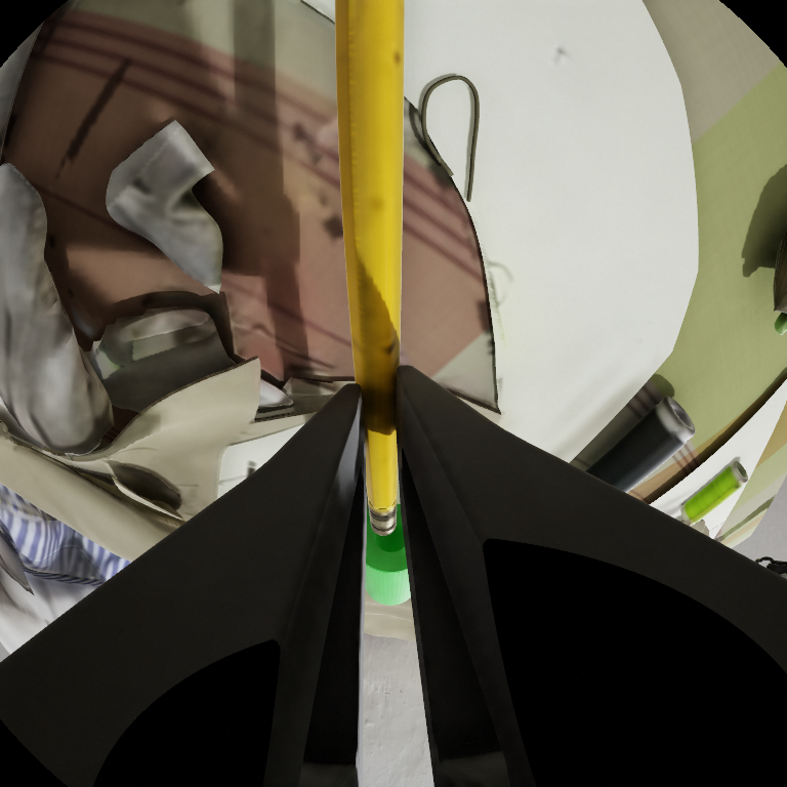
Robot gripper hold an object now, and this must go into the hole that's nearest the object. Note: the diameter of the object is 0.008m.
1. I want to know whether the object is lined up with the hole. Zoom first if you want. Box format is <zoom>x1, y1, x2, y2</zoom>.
<zoom>340, 480, 450, 590</zoom>
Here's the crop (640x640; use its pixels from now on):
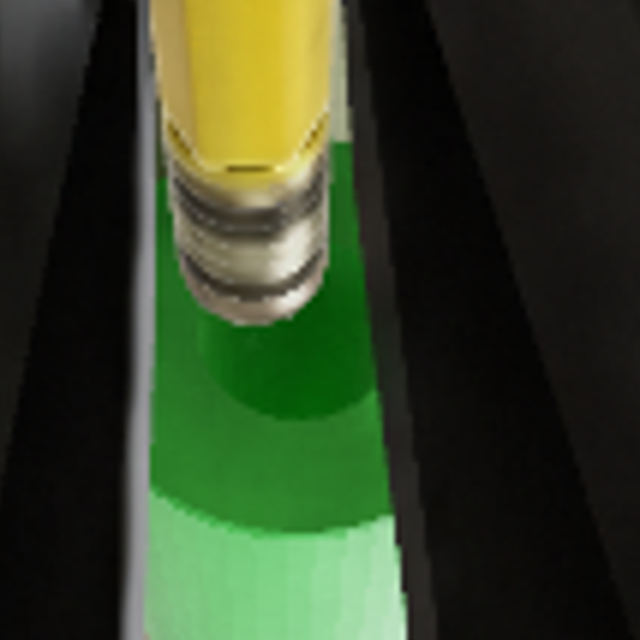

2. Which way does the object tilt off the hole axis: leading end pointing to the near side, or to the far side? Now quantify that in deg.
0°

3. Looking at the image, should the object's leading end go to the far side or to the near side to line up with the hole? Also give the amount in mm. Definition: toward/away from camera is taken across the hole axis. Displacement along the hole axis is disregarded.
Far side, 3.2 mm

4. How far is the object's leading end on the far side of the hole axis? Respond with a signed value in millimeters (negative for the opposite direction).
-3.2

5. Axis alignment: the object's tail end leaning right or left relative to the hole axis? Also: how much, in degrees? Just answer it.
0°
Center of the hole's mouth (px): [298, 327]
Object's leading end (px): [253, 265]
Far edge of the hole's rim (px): [297, 238]
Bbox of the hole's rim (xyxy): [197, 238, 400, 419]
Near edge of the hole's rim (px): [300, 420]
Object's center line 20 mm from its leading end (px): [244, 91]
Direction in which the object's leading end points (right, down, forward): [0.00, 0.71, 0.70]
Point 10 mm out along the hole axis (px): [299, 264]
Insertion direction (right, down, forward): [-0.01, 0.71, 0.71]
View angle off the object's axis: 24°
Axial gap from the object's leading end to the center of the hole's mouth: 17.2 mm
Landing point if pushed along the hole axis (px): [257, 374]
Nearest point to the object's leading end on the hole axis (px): [300, 213]
